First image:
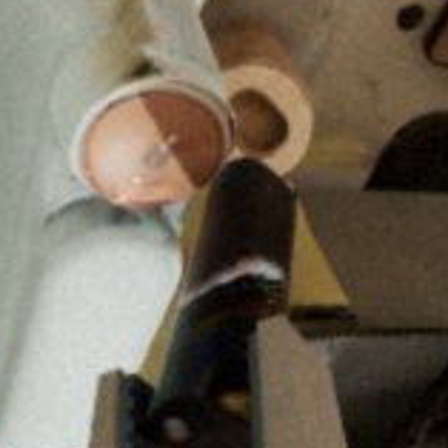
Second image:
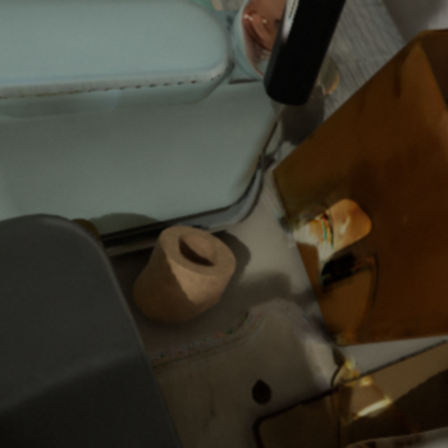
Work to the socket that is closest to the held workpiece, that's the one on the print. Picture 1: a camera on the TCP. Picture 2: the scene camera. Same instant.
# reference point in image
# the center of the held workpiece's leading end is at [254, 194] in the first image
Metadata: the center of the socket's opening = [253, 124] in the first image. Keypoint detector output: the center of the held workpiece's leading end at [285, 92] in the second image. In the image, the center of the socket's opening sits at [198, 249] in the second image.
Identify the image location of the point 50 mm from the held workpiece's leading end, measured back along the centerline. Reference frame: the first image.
[229, 330]
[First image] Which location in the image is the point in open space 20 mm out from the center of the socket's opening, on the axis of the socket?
[248, 136]
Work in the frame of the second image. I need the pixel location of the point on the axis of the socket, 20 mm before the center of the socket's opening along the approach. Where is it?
[214, 214]
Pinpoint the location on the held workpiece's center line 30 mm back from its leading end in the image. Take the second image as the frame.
[311, 10]
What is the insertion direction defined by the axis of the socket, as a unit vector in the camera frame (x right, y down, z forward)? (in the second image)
[-0.37, 0.80, 0.47]
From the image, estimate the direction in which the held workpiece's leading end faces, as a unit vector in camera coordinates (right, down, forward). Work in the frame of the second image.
[-0.20, 0.72, 0.66]
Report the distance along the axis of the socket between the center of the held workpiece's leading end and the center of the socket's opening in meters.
0.080 m
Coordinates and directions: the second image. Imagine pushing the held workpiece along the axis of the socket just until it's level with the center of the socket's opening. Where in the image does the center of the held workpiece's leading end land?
[207, 259]
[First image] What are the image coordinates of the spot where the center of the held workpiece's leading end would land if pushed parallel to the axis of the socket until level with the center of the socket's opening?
[273, 129]
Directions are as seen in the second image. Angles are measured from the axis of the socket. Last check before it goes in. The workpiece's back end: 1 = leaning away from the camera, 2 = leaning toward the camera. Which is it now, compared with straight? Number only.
2
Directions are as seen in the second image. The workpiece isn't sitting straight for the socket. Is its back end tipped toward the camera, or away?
Toward
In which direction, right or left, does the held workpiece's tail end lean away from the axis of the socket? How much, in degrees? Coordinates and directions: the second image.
left, 7 degrees
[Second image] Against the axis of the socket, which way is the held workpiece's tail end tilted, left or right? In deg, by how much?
left, 7 degrees
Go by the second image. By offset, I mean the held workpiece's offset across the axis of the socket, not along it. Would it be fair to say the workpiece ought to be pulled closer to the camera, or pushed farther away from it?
pushed
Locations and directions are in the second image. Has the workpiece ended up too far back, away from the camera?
No
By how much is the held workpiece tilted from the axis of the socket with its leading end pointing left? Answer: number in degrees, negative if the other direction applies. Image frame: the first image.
-1
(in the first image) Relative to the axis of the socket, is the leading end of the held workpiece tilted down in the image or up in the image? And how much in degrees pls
up, 15 degrees
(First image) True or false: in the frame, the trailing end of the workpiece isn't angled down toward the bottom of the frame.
False
